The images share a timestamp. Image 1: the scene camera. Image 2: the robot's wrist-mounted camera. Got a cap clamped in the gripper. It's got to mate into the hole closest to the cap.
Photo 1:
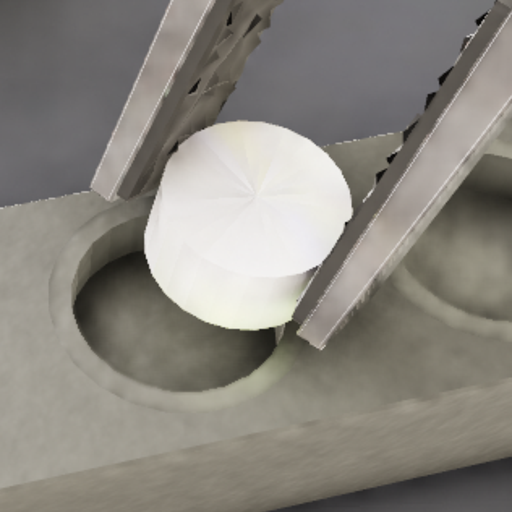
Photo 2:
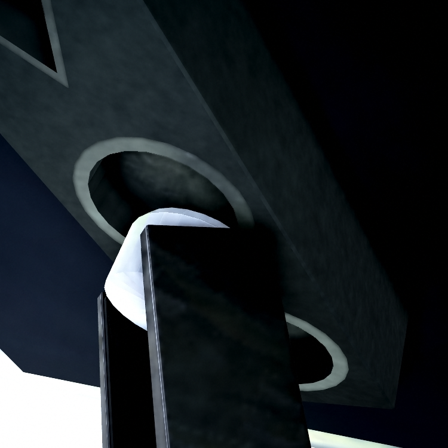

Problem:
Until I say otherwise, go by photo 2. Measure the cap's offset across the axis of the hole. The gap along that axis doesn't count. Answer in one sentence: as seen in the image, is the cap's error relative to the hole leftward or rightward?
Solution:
Its error is rightward.

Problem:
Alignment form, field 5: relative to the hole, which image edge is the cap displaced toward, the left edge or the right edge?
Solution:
Right edge

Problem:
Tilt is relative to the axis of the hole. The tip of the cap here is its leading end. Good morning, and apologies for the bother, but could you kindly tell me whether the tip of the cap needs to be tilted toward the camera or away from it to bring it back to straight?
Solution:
Away

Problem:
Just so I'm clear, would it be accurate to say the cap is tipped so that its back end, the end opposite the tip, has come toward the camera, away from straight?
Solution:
No

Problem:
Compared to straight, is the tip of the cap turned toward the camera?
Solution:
Yes

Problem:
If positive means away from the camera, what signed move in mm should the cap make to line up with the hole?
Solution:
-4.0 mm
